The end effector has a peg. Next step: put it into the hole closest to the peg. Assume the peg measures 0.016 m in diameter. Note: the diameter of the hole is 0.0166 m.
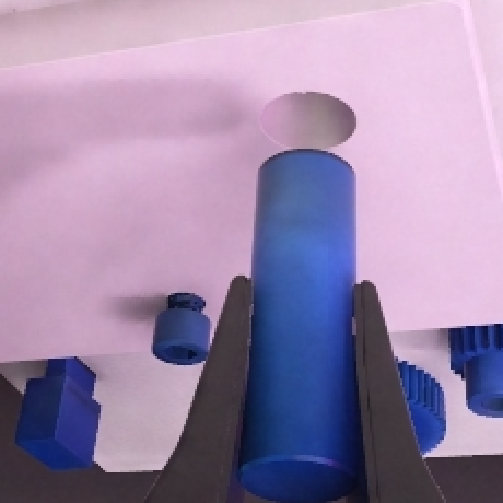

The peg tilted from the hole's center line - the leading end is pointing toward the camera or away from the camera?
Away

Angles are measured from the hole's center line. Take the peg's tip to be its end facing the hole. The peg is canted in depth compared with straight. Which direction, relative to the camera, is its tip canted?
Away from the camera

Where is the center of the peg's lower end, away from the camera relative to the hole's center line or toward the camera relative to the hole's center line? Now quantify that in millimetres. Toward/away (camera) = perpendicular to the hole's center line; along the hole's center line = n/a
Toward, 7.1 mm

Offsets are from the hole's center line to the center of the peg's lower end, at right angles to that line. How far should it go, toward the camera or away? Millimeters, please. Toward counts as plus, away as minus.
-7.1 mm
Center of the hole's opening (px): (308, 122)
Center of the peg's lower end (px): (306, 176)
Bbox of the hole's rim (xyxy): [260, 92, 356, 151]
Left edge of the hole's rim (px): (260, 120)
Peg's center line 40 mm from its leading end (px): (299, 411)
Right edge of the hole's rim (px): (356, 124)
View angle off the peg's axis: 53 degrees
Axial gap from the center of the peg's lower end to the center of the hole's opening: 16.6 mm
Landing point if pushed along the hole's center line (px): (310, 97)
